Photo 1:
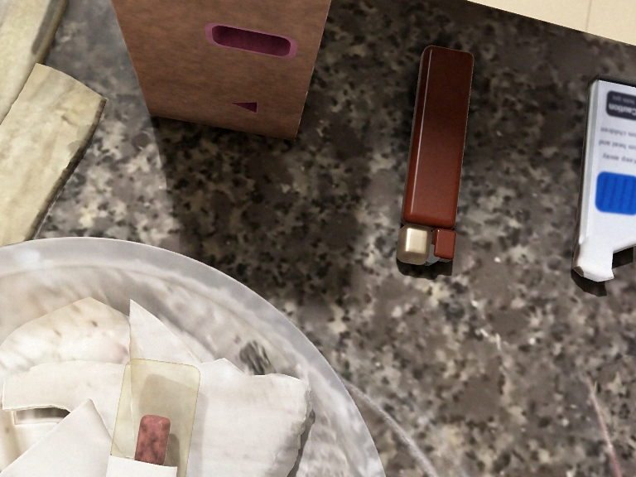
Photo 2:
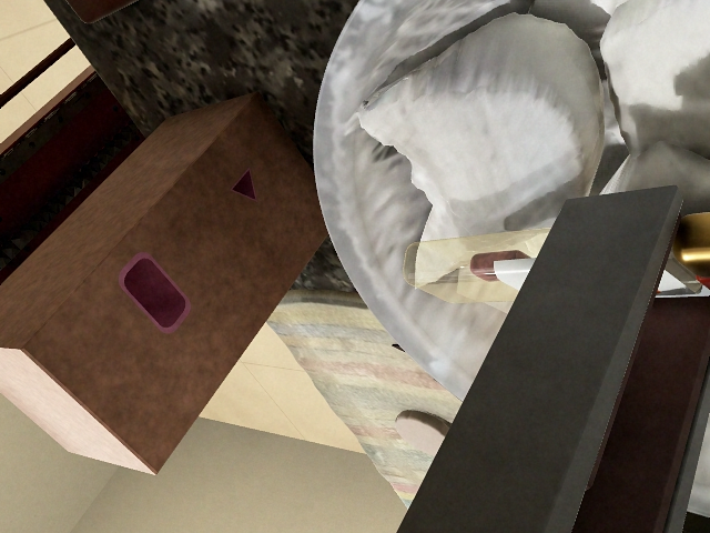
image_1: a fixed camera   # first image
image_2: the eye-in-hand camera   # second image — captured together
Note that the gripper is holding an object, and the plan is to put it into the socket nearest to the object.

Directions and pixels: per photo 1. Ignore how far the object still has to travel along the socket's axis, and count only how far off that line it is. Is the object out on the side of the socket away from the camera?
Yes
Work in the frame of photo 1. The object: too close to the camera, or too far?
Too far
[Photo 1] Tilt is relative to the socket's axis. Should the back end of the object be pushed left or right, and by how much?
Left, 2°
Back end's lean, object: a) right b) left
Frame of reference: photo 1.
a
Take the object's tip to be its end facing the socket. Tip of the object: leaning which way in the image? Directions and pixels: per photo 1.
Left
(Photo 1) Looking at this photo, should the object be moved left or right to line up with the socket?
It should be moved right.
